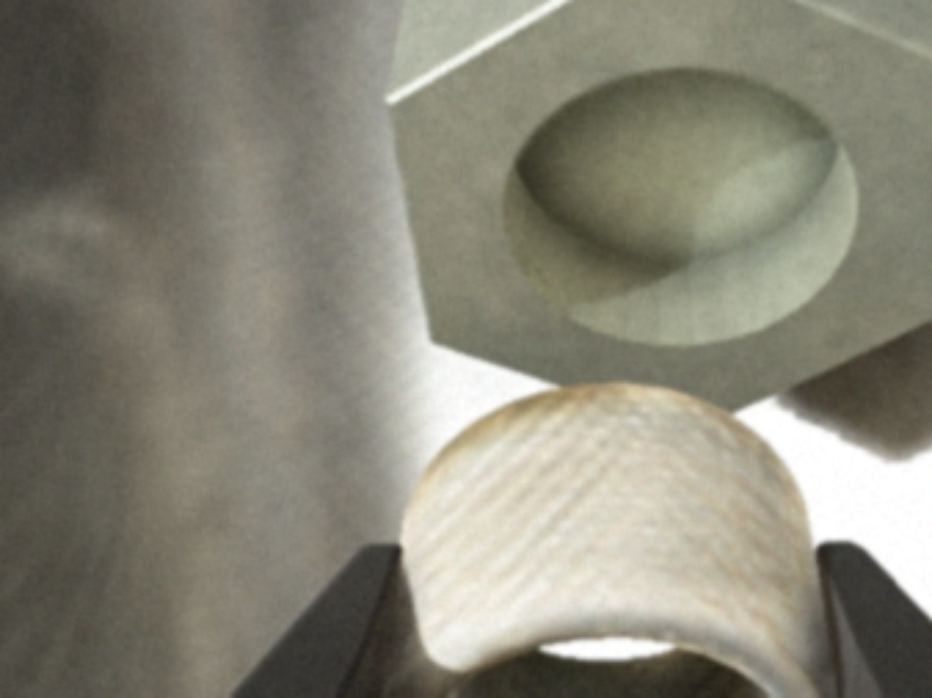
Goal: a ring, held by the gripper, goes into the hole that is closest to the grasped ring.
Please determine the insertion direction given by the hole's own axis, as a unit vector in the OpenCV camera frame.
[-0.01, -0.54, 0.84]

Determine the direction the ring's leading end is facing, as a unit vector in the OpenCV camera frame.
[-0.02, -0.46, 0.89]

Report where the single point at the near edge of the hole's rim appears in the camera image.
[678, 66]

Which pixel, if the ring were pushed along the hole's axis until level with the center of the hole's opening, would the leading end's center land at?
[607, 222]

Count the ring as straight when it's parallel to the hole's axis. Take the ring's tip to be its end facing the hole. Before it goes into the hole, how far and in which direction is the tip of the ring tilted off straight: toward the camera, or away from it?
5° away from the camera

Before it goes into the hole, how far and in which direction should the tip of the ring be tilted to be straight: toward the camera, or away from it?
5° toward the camera

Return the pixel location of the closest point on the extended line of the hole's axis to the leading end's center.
[698, 529]

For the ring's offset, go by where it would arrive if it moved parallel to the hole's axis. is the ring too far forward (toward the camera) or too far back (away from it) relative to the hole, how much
too far back, 1 mm

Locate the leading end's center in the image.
[607, 538]

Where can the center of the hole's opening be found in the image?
[680, 214]

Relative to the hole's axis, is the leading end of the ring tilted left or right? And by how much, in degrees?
0°

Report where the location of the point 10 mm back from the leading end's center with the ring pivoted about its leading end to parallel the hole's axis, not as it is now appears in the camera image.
[607, 658]

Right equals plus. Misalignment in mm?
-7 mm
